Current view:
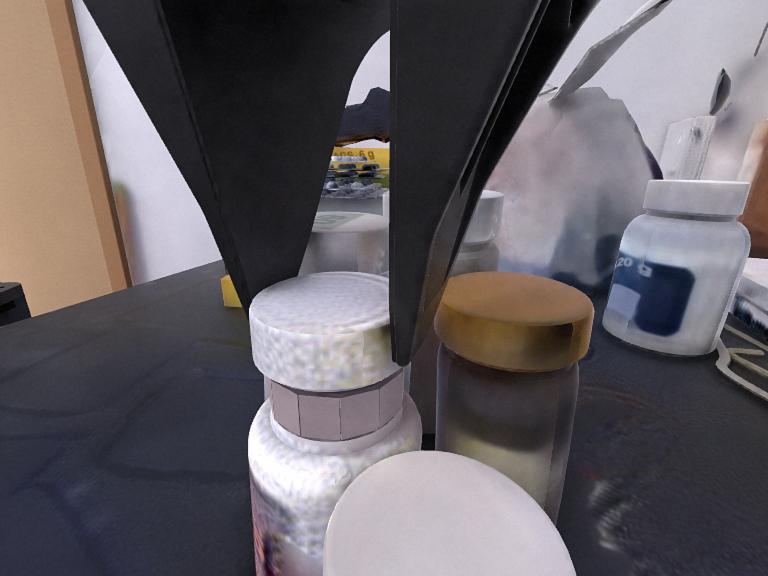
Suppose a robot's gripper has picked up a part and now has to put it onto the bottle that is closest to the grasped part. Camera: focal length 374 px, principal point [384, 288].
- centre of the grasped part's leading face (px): [334, 349]
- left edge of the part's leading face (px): [253, 353]
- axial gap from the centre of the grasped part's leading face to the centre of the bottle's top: 1 mm
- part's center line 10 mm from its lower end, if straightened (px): [333, 309]
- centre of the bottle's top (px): [337, 357]
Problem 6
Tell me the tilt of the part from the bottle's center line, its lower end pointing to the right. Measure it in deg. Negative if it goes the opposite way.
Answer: 1
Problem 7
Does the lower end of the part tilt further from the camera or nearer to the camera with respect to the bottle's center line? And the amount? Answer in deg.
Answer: further, 1°
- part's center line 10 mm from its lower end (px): [333, 310]
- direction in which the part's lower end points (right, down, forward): [-0.01, 0.94, 0.34]
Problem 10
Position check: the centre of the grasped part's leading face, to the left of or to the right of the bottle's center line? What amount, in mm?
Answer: 0 mm
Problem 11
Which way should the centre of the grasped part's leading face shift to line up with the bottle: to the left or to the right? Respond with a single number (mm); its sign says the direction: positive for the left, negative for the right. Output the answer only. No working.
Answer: 0
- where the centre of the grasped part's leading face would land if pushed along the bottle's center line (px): [335, 353]
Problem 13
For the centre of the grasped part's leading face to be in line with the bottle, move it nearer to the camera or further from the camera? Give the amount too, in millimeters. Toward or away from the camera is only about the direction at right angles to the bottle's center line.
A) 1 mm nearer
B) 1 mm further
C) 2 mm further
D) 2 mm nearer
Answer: D
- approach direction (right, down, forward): [-0.02, 0.95, 0.32]
